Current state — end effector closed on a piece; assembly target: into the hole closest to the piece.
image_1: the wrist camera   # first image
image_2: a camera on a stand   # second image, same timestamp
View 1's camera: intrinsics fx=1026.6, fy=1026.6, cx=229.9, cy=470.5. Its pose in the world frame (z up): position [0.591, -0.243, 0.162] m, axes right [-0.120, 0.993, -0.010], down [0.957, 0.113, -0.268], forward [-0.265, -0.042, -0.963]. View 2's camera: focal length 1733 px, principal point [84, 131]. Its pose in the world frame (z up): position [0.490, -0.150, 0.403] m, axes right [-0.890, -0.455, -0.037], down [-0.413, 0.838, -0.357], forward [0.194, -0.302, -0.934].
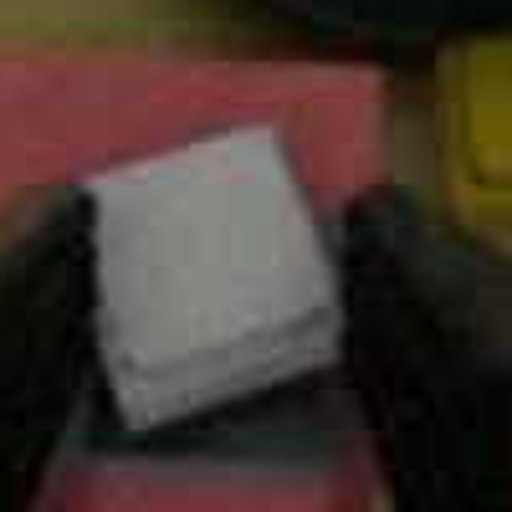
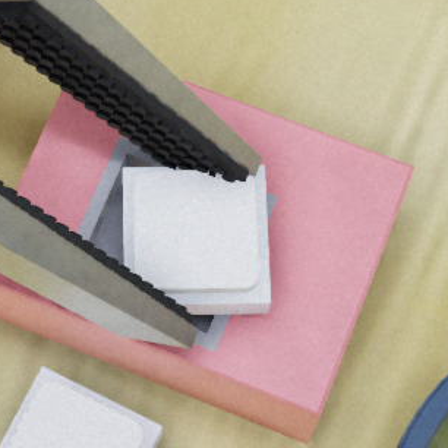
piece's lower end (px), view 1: [200, 293]
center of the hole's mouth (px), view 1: [204, 343]
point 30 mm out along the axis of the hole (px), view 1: [195, 234]
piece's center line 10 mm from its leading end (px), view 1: [198, 258]
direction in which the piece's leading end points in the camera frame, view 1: [0.00, 0.27, 0.96]
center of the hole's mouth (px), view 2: [166, 241]
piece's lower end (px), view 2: [194, 246]
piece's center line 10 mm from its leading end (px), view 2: [195, 233]
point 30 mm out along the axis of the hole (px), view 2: [167, 198]
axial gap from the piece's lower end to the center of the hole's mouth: 1.7 mm
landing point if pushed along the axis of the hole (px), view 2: [194, 248]
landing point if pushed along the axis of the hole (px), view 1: [200, 299]
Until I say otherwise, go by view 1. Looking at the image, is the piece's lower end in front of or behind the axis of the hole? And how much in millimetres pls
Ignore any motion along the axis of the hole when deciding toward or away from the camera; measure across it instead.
behind, 6.5 mm
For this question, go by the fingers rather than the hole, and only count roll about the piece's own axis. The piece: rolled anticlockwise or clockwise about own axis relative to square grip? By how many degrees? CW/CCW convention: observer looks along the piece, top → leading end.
anticlockwise, 21°
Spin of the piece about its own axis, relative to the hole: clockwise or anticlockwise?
anticlockwise
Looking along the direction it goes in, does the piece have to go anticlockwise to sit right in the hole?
No
